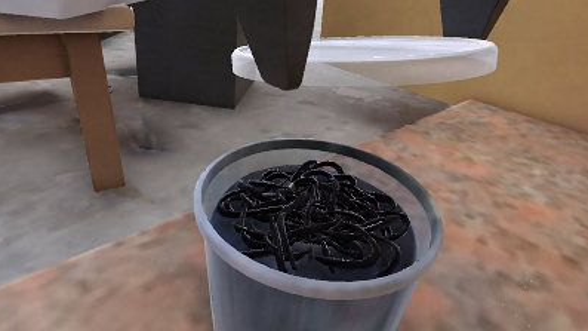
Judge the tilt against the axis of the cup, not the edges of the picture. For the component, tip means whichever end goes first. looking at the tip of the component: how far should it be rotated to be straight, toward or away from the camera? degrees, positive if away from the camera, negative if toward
+7°
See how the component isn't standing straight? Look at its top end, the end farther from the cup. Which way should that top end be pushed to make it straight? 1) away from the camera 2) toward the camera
2
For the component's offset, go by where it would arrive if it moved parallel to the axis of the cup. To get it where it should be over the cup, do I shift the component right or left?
left
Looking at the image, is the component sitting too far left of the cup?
No
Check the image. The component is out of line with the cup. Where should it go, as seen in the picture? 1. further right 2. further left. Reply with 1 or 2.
2
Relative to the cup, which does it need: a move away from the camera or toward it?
toward
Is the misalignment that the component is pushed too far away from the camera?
Yes
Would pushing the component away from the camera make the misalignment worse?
Yes
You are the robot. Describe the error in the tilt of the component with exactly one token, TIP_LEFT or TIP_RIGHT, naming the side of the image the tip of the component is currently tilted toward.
TIP_RIGHT
